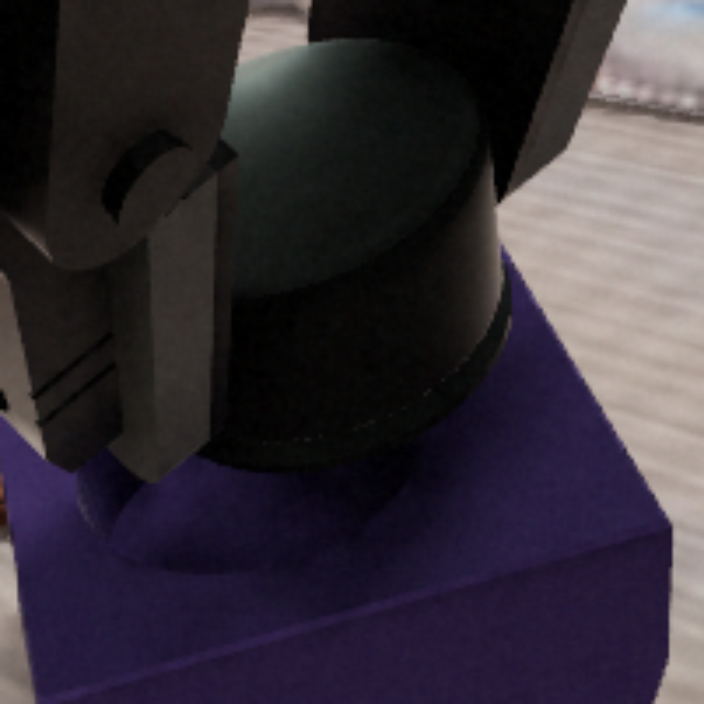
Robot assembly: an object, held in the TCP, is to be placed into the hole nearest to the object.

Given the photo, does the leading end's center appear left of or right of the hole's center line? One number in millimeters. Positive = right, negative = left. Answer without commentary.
+7.9
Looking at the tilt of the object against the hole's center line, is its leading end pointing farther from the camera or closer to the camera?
farther
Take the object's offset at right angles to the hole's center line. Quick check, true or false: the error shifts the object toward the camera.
False
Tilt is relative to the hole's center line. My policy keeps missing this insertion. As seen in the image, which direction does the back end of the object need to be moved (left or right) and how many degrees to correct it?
Right, 2 degrees
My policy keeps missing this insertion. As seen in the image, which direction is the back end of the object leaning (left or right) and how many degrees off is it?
Left, 2 degrees
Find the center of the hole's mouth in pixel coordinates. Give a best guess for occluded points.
(244, 446)
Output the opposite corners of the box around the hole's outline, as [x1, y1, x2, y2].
[76, 331, 427, 574]
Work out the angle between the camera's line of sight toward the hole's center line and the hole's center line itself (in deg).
49°
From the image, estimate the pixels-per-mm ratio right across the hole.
11.8
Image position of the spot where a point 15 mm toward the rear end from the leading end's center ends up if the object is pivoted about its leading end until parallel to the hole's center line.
(291, 176)
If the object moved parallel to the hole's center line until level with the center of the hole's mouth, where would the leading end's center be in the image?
(333, 411)
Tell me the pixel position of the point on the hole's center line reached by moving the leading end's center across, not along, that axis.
(226, 372)
